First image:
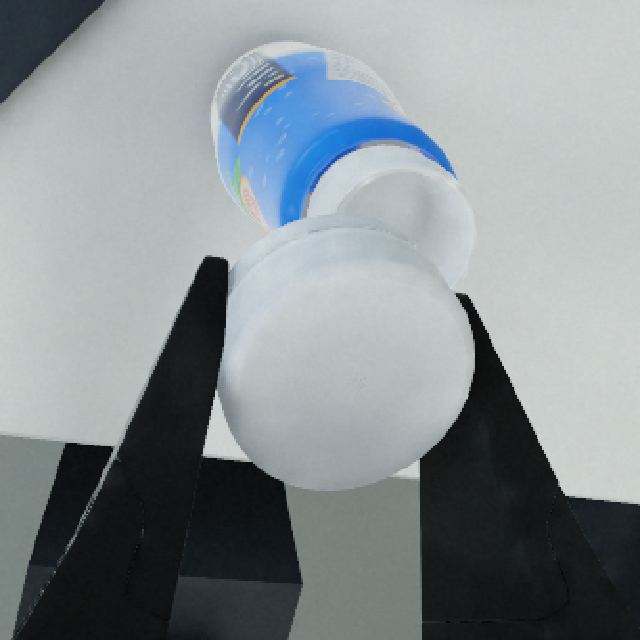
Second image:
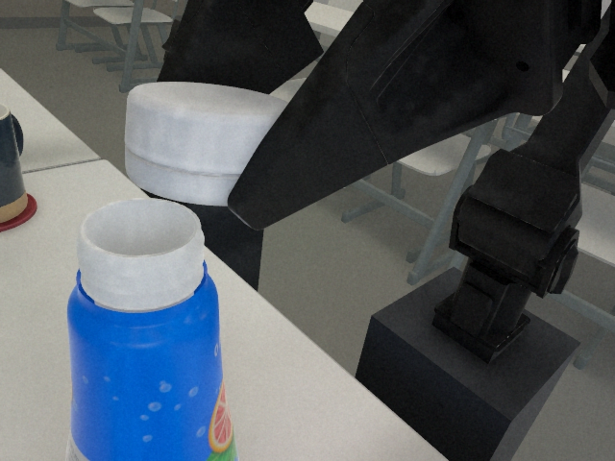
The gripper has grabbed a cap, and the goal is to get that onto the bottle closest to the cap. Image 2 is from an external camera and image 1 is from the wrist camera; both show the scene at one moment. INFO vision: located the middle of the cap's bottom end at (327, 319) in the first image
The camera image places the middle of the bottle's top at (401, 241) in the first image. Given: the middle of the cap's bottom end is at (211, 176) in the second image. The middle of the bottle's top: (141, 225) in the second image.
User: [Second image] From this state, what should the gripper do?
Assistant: Swing the cap's back end 2° left and 7° to the near side, pivoting on its leading end. Shift the cap 18 mm left and 9 mm to the far side. Then guide it straight on.
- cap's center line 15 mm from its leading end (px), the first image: (348, 366)
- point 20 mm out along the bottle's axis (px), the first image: (431, 273)
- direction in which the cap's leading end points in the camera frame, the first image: [-0.27, -0.29, 0.92]
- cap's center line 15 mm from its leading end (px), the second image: (215, 118)
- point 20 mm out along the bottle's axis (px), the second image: (138, 160)
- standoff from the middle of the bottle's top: 20 mm
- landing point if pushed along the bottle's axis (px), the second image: (209, 241)
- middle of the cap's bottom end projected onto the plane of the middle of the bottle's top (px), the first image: (310, 281)
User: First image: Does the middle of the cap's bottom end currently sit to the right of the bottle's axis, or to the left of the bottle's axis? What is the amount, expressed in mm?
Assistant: 19 mm left
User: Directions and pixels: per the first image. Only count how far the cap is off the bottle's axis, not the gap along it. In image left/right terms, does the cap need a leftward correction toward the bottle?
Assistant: No
